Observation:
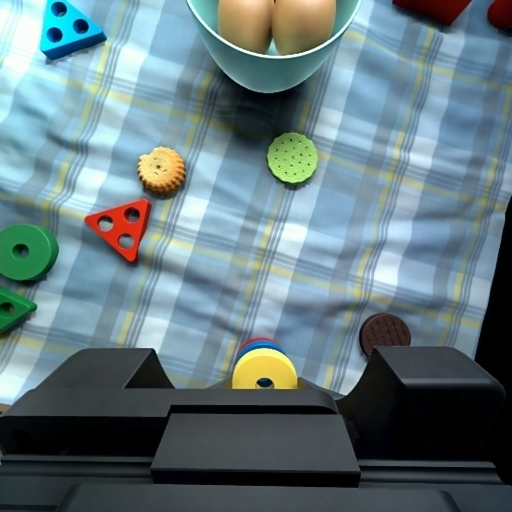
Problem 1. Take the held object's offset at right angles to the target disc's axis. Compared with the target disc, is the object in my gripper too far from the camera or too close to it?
It's too close to the camera.
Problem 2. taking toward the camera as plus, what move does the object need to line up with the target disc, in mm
-4 mm
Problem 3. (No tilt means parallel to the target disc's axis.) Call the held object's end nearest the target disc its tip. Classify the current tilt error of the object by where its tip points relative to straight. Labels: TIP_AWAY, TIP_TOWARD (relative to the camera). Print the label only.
TIP_TOWARD
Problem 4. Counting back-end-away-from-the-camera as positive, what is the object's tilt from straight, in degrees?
5 degrees
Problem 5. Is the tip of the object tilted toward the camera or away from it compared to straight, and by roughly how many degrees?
Toward the camera, 5°
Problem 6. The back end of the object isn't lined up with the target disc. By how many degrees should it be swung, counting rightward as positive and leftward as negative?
+5°
